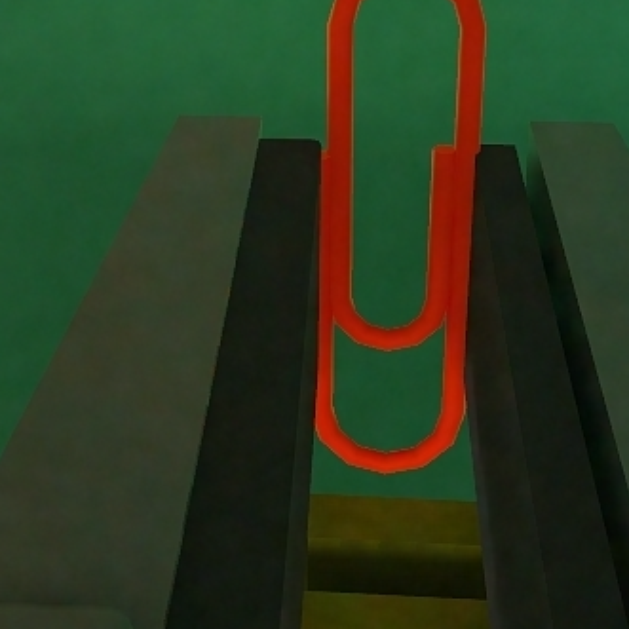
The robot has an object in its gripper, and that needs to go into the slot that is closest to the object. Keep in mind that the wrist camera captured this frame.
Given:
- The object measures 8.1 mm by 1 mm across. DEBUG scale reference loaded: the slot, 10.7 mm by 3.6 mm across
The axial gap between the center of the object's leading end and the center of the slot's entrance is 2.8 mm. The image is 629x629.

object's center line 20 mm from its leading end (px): (394,110)
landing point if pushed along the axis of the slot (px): (383,511)
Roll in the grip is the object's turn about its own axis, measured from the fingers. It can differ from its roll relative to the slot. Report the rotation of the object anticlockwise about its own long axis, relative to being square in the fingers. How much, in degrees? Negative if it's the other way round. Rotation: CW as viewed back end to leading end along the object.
-1
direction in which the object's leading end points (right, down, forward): [0.00, 0.92, 0.40]
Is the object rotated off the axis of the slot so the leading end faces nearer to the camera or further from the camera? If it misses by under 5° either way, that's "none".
nearer
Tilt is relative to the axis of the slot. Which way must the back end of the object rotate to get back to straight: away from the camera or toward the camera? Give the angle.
Toward the camera, 12°
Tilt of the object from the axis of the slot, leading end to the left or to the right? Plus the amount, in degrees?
right, 1°
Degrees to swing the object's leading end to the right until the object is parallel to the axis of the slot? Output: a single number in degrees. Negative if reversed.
-1
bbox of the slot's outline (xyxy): [298, 537, 508, 600]
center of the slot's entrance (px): (403,568)
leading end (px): (385,472)
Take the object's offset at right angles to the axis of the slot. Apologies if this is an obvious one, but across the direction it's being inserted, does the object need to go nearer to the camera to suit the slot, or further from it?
nearer
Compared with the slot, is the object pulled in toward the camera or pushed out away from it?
Pushed out
